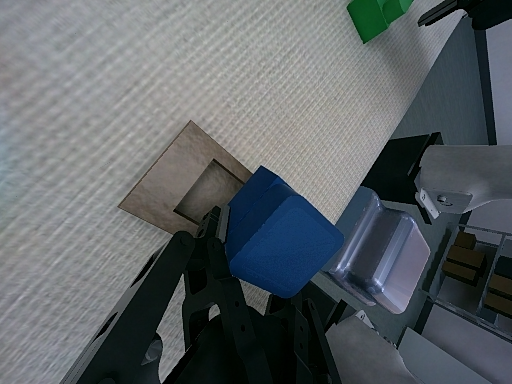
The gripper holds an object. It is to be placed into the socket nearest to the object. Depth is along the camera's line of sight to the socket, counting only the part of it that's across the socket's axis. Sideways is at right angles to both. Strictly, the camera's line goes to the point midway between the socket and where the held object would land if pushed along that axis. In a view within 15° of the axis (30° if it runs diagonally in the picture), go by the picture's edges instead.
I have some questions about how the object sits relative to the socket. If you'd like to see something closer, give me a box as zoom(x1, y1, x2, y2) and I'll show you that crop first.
zoom(130, 100, 340, 310)
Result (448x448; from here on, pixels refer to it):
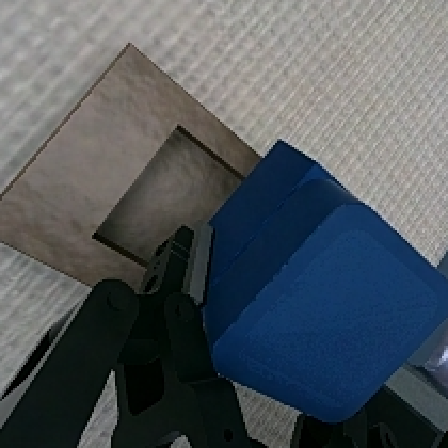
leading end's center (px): (282, 238)
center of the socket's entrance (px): (192, 217)
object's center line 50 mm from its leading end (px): (332, 309)
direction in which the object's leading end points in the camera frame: [-0.28, -0.33, 0.90]
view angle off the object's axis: 33°

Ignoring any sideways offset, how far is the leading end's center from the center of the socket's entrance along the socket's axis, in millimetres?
Can't tell exactly from this far: roughly 29 to 48 mm. A closer look would settle it.
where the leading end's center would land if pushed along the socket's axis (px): (250, 222)
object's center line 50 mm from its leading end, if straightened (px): (359, 274)

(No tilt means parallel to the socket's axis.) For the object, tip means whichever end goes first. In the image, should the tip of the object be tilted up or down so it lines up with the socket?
down

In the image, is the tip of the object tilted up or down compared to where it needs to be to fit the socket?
up

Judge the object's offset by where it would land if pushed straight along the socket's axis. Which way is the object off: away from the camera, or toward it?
away

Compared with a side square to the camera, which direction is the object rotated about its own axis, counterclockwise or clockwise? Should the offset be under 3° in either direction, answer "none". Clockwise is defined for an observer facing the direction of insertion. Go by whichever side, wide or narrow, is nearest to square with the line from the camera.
counterclockwise
